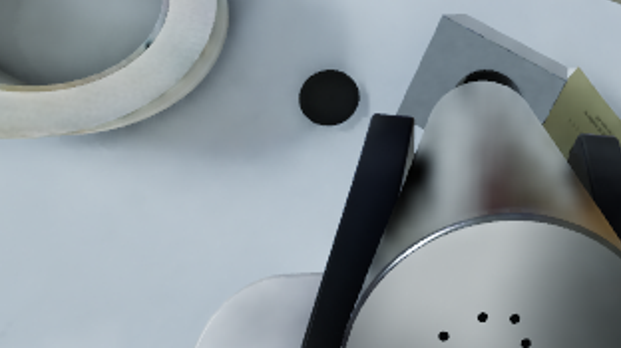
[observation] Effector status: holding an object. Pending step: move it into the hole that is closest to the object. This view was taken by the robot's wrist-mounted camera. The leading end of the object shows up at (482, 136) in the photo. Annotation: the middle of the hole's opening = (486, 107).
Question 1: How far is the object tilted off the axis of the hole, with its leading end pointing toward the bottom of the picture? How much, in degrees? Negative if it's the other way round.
0.9

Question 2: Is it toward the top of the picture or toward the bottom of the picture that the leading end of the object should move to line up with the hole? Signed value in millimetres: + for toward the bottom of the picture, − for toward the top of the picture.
8.2

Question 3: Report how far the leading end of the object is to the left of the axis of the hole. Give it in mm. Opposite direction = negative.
-12.6

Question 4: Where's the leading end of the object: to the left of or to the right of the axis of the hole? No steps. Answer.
right

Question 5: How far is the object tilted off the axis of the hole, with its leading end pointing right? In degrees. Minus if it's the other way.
-14.1

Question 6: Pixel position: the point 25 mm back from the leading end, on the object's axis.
(485, 169)

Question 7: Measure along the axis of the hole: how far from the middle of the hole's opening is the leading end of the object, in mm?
Can't tell exactly from this far: roughly 56 to 76 mm. A closer look would settle it.

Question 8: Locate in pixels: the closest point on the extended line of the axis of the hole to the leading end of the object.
(439, 161)

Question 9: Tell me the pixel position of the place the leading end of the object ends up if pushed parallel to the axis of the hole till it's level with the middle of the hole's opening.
(514, 90)

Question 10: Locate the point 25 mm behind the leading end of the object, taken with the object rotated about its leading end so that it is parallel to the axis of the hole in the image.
(458, 170)
